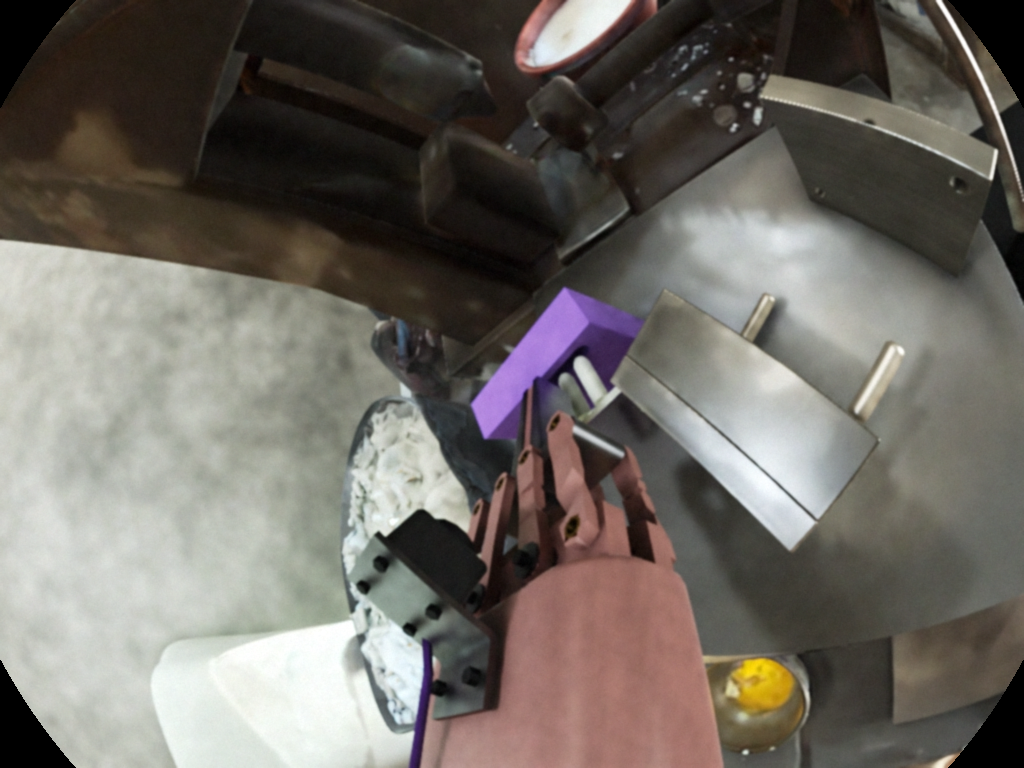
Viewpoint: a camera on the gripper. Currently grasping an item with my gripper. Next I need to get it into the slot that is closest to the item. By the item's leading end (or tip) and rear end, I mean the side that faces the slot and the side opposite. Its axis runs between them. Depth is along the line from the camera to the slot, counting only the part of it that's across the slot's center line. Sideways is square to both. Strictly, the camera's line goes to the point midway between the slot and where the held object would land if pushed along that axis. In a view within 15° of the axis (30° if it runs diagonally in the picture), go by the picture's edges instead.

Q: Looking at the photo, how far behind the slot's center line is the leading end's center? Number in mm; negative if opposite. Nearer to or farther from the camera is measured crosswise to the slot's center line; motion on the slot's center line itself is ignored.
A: 0.5

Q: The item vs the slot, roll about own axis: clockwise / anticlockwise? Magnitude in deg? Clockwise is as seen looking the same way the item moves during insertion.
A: clockwise, 1.0 degrees

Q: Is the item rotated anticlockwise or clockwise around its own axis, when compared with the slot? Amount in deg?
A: clockwise, 1.0 degrees

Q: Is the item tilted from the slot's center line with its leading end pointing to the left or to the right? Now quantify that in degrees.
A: right, 1.4 degrees

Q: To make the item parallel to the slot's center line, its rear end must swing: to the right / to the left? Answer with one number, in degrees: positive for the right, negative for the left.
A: 1.4

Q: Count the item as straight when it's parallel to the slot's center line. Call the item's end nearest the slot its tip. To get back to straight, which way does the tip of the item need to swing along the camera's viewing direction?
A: Toward the camera

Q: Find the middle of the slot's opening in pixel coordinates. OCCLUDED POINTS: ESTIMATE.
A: (558,376)

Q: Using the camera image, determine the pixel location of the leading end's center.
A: (556,384)

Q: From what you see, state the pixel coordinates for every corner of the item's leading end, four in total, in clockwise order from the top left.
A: (578,353), (587,356), (536,411), (527,410)

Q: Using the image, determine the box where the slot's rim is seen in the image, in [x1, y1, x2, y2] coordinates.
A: [529, 345, 589, 404]

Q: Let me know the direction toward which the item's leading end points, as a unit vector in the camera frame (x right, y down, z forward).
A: [-0.31, -0.74, 0.60]

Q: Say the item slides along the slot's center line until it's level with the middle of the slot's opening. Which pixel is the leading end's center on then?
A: (553,379)
